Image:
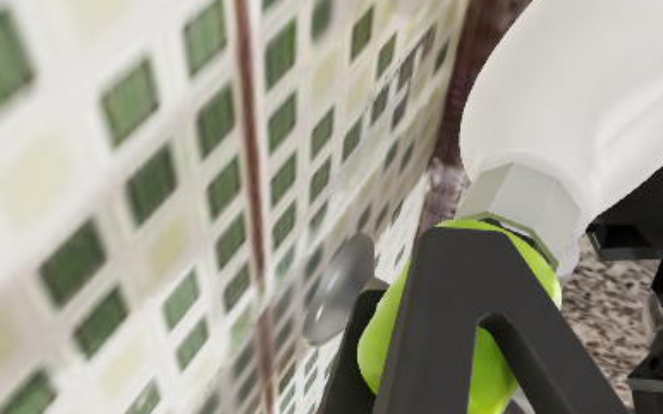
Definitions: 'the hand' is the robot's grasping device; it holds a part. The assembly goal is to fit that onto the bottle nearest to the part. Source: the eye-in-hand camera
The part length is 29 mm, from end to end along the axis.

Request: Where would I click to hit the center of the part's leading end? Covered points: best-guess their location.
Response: (492, 272)
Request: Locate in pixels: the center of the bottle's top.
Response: (501, 254)
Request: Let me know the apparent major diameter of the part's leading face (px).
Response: 152 px
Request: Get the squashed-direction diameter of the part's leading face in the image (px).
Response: 86 px
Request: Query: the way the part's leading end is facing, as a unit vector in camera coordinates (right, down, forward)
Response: [0.49, -0.66, 0.57]
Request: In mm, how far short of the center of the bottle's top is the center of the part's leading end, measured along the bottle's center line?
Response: 3.1 mm
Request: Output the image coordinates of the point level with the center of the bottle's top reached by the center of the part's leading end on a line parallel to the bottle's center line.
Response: (498, 259)
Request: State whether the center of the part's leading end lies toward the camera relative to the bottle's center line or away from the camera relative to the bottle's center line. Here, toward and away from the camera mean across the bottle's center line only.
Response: away
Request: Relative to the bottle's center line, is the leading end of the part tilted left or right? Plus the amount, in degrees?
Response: right, 4 deg
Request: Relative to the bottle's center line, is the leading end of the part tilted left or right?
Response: right
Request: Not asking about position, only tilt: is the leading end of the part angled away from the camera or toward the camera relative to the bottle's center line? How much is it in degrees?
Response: 0 deg
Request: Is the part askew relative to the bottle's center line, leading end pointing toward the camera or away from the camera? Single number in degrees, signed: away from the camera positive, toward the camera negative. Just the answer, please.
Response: 0
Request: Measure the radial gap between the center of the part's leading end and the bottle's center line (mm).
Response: 1.7 mm
